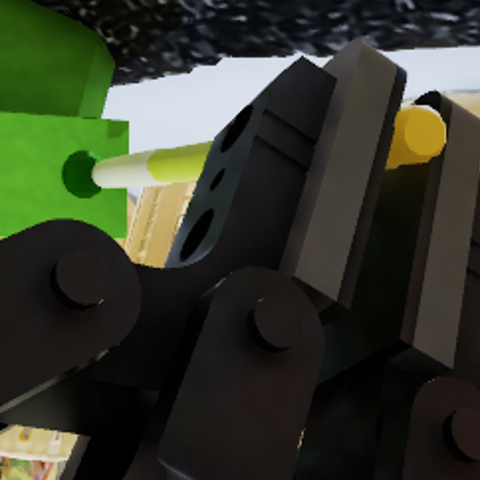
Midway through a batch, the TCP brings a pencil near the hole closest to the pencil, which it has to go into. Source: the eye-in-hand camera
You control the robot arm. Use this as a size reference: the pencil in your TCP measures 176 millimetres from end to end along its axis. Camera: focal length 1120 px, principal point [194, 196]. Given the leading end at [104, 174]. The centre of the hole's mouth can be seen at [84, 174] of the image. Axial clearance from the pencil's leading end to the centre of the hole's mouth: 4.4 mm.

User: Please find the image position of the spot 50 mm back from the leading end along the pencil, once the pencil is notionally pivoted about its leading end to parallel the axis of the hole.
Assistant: [197, 168]
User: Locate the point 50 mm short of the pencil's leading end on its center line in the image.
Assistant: [150, 168]
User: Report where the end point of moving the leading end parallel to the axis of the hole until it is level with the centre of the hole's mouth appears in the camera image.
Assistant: [97, 174]
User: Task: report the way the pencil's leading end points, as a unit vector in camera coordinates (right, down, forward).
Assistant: [-0.28, 0.01, 0.96]
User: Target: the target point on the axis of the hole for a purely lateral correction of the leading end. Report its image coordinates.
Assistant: [91, 173]
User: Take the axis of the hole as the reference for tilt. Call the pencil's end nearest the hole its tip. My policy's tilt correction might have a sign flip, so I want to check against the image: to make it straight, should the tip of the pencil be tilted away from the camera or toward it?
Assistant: The tip should be tilted toward the camera.
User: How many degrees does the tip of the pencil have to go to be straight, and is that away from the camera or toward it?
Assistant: 13°, toward the camera
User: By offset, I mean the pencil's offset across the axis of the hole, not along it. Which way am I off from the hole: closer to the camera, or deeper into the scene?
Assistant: Deeper into the scene.
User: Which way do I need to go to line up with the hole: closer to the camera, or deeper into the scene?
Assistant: Closer to the camera.
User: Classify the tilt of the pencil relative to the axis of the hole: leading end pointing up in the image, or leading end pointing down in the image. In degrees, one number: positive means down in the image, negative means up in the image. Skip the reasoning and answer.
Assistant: 1
